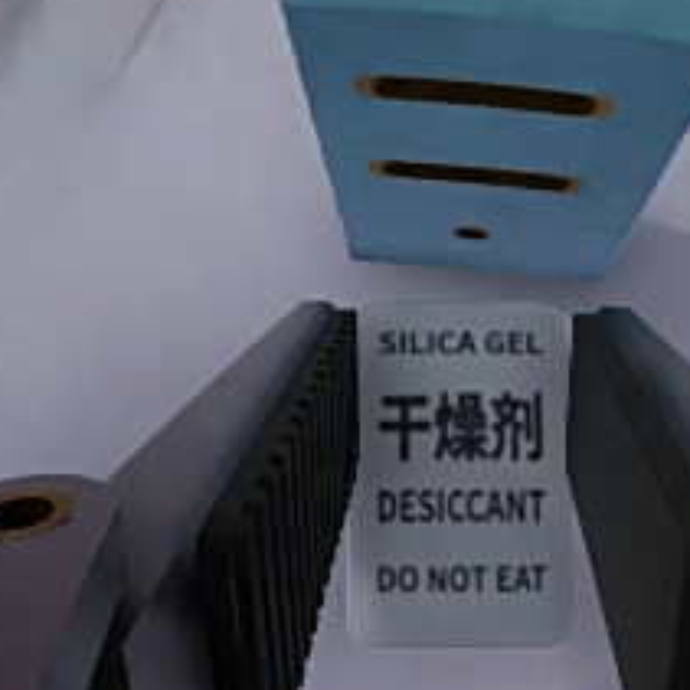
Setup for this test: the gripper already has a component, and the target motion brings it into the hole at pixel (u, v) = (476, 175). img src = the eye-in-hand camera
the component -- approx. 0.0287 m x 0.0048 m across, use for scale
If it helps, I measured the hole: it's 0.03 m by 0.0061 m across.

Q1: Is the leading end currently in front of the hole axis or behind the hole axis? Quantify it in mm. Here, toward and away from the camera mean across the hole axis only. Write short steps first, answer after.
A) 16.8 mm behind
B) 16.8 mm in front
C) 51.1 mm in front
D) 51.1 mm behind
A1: Leading end at (460, 301), hole at (476, 175)
Gap along the axis ≈ 26.0 mm
Pushed straight in, it lands at (477, 127)
Its miss has a component of 48.2 px toward the viewer
Scale that way ≈ 2.87 px/mm
Offset = 48.2 / 2.87 = 16.8 mm
So: B
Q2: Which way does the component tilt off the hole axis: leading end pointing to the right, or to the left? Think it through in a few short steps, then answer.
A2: Leading end at (460, 301)
30 mm back along its center line: (461, 527)
If it were straight, that would be at (439, 528)
The difference has a component of 21.3 px to the right
At about 7.91 px/mm, that's 21.3 / 7.91 = 2.7 mm
Its tail end leans asin(2.7 / 30) = 5° that way, so its leading end points to the left
So: left
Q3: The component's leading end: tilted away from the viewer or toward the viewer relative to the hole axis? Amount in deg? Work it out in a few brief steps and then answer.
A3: If it were straight, the component would be seen about 73° from end-on
It's seen about 69° from end-on
Its tail end leans 73 - 69 = 4° toward the viewer, so its leading end points away from the viewer
So: away, 4°
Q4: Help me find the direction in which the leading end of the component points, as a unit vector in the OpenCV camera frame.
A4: [-0.01, -0.99, 0.12]
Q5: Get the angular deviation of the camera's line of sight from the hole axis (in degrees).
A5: 66°
